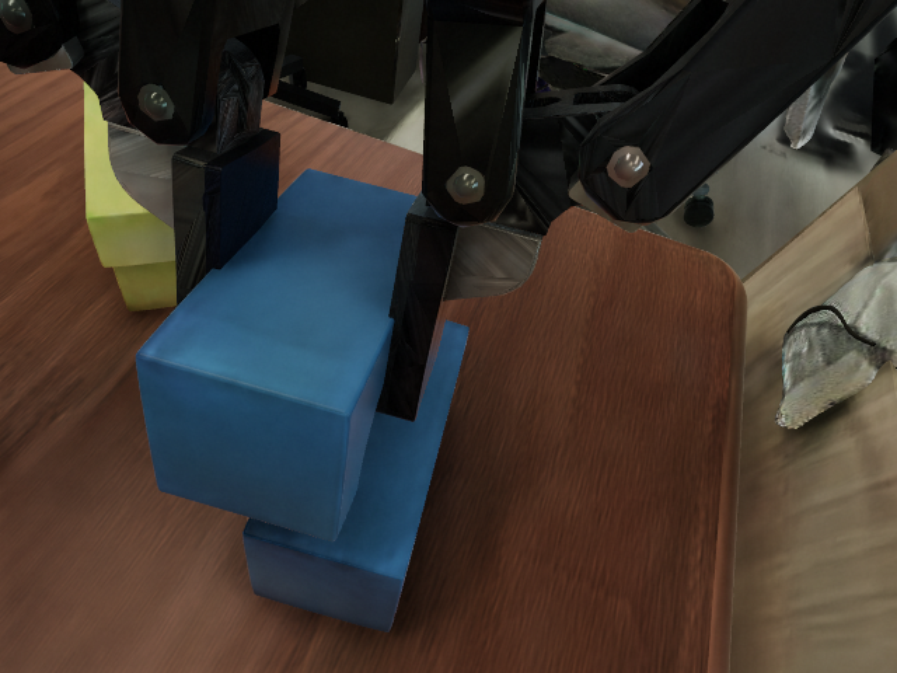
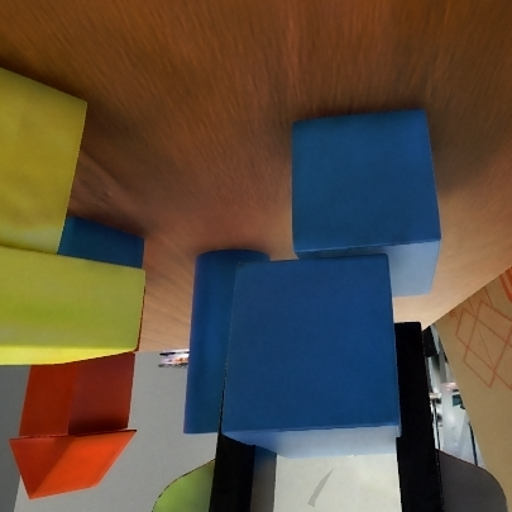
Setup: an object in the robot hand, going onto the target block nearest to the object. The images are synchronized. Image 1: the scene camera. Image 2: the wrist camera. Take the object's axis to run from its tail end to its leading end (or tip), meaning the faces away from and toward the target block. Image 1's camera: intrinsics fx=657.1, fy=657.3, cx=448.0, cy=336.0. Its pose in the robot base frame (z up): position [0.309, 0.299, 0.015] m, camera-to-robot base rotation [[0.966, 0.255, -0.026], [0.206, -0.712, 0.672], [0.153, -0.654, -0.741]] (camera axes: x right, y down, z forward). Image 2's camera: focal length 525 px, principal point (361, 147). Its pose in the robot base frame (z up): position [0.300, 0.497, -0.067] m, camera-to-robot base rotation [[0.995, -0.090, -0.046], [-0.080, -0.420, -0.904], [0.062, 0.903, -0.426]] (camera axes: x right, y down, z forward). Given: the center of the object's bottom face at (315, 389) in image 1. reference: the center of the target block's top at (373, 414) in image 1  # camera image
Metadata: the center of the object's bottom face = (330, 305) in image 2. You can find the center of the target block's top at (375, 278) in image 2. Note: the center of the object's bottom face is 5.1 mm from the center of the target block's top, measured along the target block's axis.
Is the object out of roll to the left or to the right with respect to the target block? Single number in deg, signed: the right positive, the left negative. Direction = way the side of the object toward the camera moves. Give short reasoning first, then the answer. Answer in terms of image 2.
Across its leading end, its midline runs from (269, 308) to (391, 301)
Matched to the target block, that would run from (269, 309) to (391, 301)
So it's rolled about 1° to the right
=> 1

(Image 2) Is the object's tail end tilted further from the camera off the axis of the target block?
No

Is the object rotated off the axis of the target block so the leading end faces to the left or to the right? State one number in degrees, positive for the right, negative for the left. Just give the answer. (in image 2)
1

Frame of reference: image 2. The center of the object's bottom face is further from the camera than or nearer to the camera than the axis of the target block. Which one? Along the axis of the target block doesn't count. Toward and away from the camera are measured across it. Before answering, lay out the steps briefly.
Image 2: leading end at (330, 305), target block at (375, 278)
Image 1: leading end at (315, 389), target block at (373, 414)
Let g be the gap along the axis, d the offset away from image 2's camera, and s the offset to the right in image 2
s ≈ -11.1 mm
In image 2 it looks 5.3 mm out along the axis: 0.98 g + 0.19 d + 0.01 s = 5.3
In image 1 it looks 3.5 mm out along the axis: 0.57 g - 0.79 d - 0.22 s = 3.5
Solving: g = 5.1 mm, d = 2.3 mm
=> Further
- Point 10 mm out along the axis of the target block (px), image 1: (376, 383)
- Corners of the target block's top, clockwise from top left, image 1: (349, 292), (472, 324), (405, 582), (237, 535)
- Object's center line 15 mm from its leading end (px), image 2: (330, 373)
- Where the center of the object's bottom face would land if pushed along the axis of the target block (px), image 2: (329, 283)
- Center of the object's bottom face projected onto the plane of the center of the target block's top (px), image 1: (315, 404)
